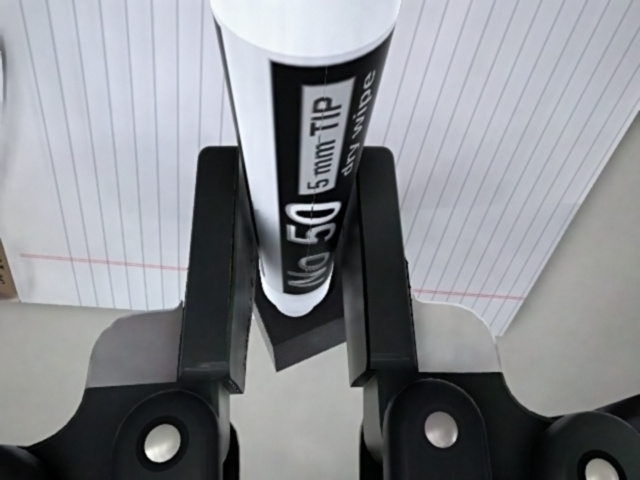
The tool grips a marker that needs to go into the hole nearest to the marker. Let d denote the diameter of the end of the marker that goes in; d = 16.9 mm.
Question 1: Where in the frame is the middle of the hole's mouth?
(306, 273)
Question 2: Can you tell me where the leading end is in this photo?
(295, 295)
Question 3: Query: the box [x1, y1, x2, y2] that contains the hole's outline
[275, 245, 337, 303]
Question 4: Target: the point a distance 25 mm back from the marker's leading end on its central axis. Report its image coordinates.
(296, 258)
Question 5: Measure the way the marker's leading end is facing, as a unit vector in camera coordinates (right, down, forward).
[-0.06, 0.44, 0.90]
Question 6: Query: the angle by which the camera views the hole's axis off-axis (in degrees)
22
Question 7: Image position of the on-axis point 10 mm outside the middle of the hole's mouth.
(307, 260)
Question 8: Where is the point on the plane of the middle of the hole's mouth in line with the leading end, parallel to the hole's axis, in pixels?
(294, 305)
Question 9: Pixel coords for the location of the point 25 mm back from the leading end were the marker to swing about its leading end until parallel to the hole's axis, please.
(296, 257)
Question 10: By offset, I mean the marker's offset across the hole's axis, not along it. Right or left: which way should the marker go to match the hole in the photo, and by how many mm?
Right, 3 mm
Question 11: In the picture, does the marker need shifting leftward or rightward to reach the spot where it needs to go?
It needs shifting rightward.
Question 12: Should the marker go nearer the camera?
No
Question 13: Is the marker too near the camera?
Yes
